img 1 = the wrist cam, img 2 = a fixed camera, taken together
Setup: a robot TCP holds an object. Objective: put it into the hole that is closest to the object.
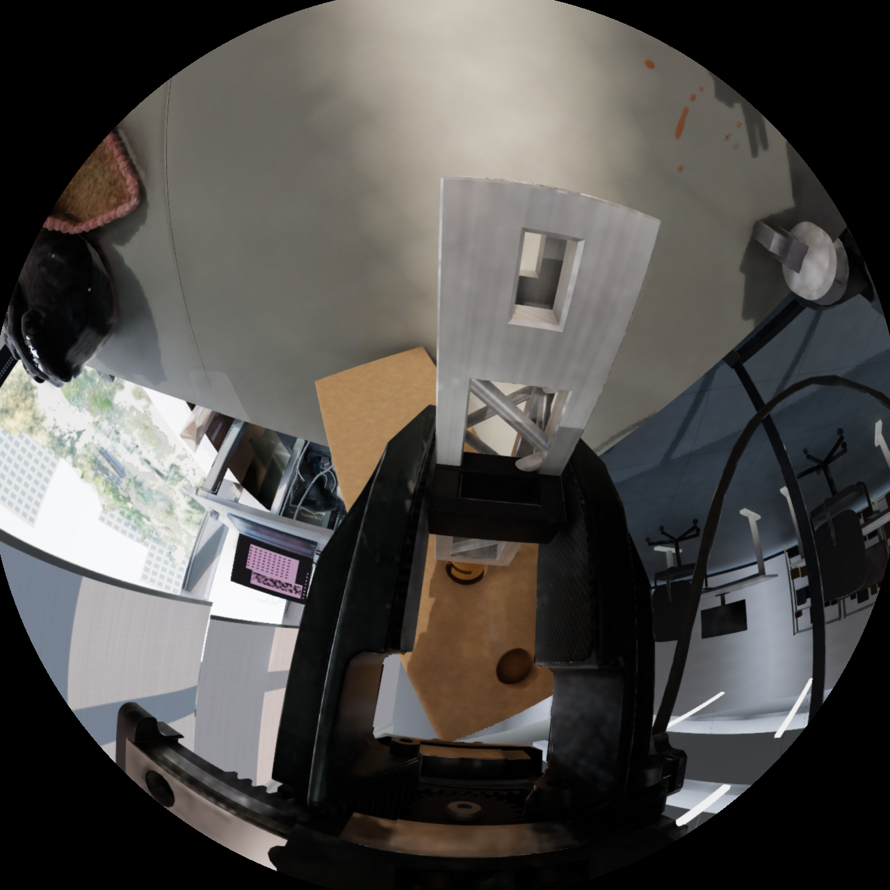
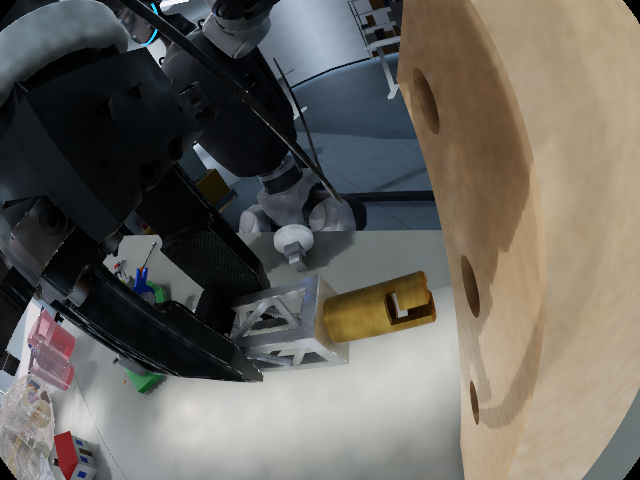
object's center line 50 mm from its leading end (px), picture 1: (482, 497)
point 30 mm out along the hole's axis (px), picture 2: (370, 309)
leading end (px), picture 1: (465, 562)
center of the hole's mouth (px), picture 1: (466, 564)
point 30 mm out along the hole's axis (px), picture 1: (471, 546)
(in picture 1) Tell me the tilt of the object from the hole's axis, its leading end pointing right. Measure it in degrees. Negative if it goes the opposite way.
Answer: -2
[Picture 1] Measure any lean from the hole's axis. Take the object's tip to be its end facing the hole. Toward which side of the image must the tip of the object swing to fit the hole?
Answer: Right
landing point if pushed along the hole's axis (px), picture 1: (464, 568)
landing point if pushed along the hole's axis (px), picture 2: (471, 284)
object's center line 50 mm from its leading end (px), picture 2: (283, 330)
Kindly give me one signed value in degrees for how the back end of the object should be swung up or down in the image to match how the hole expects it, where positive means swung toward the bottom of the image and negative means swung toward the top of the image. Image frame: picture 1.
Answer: +7°
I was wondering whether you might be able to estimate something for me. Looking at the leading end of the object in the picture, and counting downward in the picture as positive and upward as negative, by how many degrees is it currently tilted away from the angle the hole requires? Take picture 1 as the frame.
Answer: +7°
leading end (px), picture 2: (430, 295)
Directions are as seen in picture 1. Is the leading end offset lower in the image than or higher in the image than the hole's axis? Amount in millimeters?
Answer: lower, 1.8 mm
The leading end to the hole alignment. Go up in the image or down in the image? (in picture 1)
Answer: up
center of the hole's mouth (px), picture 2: (470, 286)
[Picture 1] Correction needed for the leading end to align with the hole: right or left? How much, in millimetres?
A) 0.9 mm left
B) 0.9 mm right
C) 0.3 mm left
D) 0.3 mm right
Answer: B
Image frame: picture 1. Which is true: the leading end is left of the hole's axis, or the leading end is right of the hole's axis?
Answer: left
